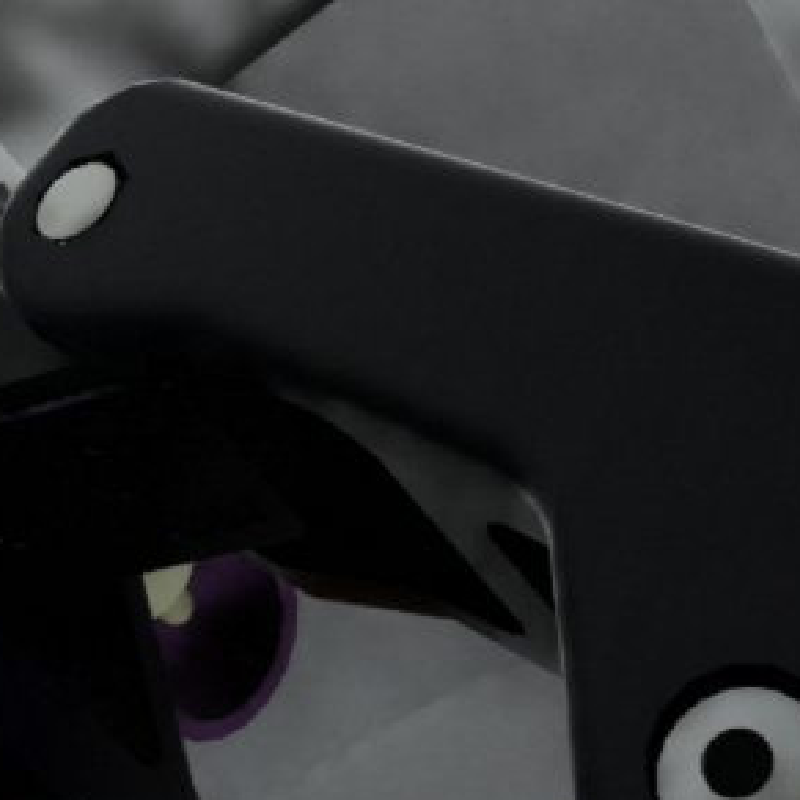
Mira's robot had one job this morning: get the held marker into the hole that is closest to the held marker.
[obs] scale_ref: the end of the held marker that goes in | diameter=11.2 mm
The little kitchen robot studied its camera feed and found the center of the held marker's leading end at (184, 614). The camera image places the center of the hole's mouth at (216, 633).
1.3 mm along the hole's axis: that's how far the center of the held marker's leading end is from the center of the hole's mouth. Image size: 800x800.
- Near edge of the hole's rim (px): (274, 660)
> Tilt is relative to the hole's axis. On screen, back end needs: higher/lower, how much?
Lower, 13.8°
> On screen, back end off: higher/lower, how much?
Higher, 13.8°
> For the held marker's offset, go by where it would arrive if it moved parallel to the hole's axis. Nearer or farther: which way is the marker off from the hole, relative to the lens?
Farther
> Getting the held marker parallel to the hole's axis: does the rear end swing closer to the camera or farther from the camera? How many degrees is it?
Farther, 4.6 degrees
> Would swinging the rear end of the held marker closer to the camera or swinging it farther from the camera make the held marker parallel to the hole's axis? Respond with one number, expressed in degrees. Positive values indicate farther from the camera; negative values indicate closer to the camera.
4.6
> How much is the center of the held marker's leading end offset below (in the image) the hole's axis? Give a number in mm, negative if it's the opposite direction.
-0.3
